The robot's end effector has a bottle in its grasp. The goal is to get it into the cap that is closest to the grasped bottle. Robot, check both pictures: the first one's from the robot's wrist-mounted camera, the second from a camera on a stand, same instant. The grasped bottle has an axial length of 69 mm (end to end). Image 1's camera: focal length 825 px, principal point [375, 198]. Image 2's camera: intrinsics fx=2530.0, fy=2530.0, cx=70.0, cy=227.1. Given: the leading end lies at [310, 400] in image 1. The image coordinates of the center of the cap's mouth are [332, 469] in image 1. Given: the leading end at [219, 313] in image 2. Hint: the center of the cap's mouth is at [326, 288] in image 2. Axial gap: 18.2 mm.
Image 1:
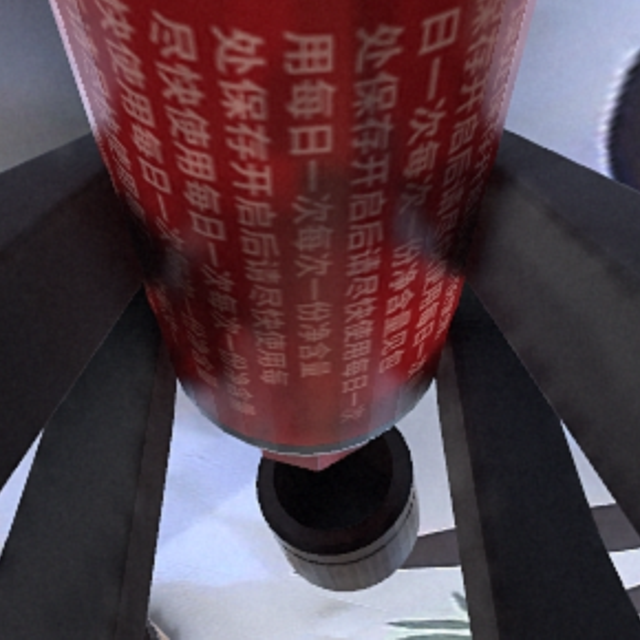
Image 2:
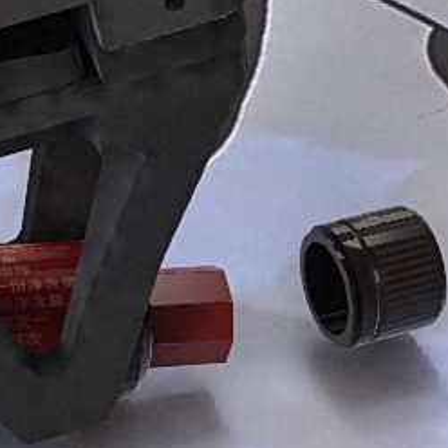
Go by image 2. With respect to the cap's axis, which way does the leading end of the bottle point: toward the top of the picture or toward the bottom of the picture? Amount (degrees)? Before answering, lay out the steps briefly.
Leading end at [219, 313]
30 mm back along its center line: [29, 327]
If it were straight, that would be at [37, 361]
The difference has a component of 34.7 px toward the top of the picture
At about 6.66 px/mm, that's 34.7 / 6.66 = 5.2 mm
Its tail end leans asin(5.2 / 30) = 10° that way, so its leading end points toward the bottom of the picture
Answer: down, 10°

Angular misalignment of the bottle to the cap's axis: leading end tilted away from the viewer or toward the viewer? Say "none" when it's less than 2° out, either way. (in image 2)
toward

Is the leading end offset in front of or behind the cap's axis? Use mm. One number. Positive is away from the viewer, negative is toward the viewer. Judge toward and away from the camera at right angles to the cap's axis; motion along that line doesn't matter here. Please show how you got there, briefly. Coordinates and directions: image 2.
Image 2: leading end at [219, 313], cap at [326, 288]
Image 1: leading end at [310, 400], cap at [332, 469]
Let g be the gap along the axis, d the offset away from image 2's camera, and s the offset downward in image 2
s ≈ -0.4 mm
In image 2 it looks 16.7 mm out along the axis: 0.92 g + 0.39 d = 16.7
In image 1 it looks 0.1 mm across the axis (right is positive): 0.91 d - 0.41 s = 0.1
Solving: g = 18.2 mm, d = -0.1 mm
Answer: -0.1
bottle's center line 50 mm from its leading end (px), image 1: [302, 55]
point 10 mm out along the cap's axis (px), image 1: [320, 432]
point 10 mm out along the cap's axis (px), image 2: [268, 303]
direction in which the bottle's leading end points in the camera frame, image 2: [0.97, -0.06, 0.24]
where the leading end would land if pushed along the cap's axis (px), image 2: [325, 286]
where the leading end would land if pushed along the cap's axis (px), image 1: [334, 472]
